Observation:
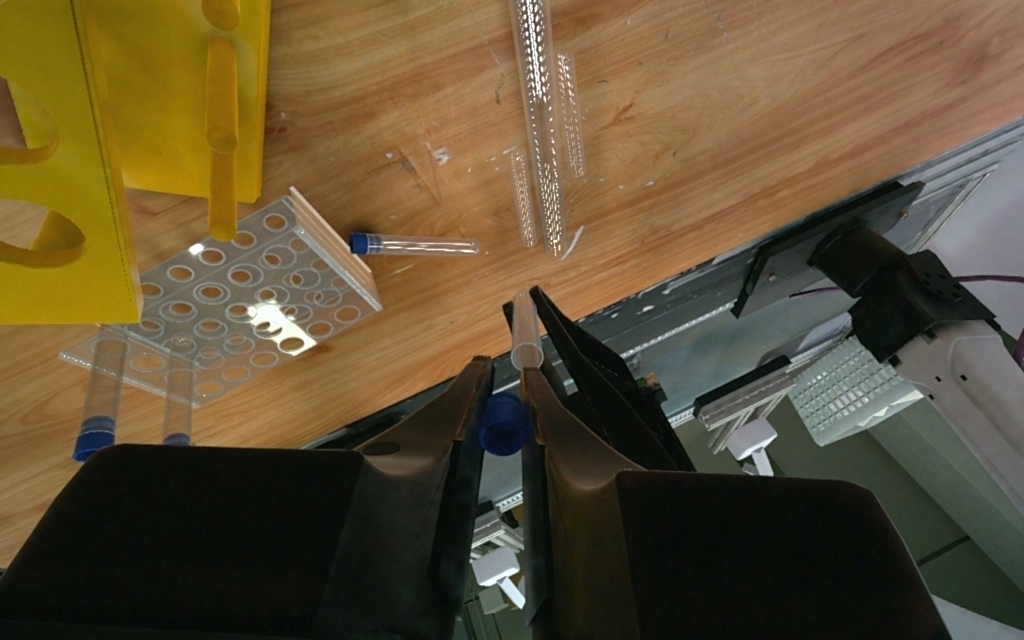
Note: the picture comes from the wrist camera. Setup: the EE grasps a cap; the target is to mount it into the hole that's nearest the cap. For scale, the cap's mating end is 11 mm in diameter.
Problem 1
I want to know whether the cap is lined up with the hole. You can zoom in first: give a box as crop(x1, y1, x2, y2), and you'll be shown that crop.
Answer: crop(410, 290, 570, 450)
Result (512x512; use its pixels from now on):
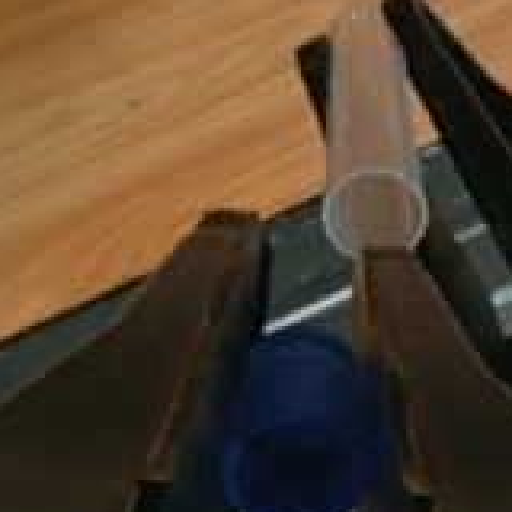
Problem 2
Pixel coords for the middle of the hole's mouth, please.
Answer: x=374, y=215
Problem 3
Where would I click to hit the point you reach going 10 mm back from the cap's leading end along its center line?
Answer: x=298, y=426
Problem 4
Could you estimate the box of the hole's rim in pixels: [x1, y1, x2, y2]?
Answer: [326, 171, 422, 258]
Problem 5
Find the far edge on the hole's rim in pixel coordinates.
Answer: x=374, y=258
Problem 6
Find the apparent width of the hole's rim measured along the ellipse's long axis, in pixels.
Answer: 97
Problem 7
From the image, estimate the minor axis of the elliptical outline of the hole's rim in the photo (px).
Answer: 87
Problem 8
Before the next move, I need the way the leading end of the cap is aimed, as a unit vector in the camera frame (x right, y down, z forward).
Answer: [0.02, -0.39, 0.92]
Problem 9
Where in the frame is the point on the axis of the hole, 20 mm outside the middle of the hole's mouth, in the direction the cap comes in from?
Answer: x=379, y=299
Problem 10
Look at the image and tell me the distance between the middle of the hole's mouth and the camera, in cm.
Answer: 16.2 cm
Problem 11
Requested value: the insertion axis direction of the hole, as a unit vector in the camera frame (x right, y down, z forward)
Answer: [0.01, -0.35, 0.94]
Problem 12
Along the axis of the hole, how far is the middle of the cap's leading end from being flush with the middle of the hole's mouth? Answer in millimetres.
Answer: 30.3 mm
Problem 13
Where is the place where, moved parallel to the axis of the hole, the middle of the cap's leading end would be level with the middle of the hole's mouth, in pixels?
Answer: x=309, y=226
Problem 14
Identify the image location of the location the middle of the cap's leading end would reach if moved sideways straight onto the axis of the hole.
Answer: x=381, y=351
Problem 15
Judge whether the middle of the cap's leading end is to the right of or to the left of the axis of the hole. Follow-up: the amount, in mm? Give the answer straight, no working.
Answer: 7.7 mm left
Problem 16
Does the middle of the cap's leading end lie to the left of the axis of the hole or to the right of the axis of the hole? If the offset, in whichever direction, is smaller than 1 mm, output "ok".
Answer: left
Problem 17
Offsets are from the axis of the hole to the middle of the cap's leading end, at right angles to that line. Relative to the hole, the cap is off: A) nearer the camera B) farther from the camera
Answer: B
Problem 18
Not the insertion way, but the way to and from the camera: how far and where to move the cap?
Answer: 1.4 mm closer to the camera
